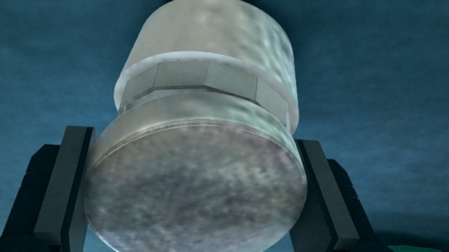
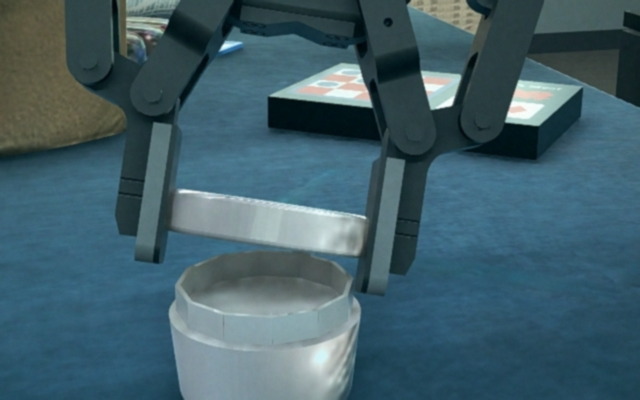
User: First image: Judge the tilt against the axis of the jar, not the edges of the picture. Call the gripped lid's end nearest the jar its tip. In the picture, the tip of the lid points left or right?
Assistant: left

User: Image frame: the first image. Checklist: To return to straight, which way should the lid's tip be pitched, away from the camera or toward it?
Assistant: The tip should be pitched 19.0° toward the camera.

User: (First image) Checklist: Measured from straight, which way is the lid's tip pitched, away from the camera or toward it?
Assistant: The tip is pitched 19.0° away from the camera.
